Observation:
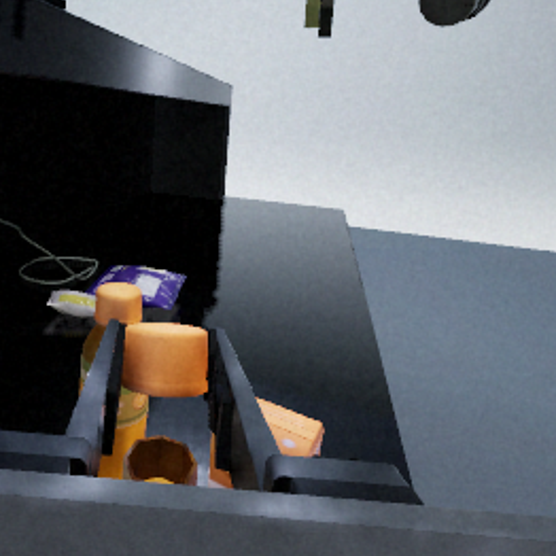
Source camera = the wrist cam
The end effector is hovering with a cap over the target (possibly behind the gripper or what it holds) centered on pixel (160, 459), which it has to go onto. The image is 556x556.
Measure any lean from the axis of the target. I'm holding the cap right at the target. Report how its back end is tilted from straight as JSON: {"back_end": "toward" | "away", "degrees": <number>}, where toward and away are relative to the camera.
{"back_end": "away", "degrees": 18}
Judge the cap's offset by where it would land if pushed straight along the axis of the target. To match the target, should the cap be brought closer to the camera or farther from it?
Closer
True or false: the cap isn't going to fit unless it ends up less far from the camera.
True
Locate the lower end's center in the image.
x=164, y=384
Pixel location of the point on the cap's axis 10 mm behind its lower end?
x=165, y=354
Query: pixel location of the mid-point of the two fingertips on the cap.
x=164, y=350
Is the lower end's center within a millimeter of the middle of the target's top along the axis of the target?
No
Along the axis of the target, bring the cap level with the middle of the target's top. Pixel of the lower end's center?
x=160, y=445
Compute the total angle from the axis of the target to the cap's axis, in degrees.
18
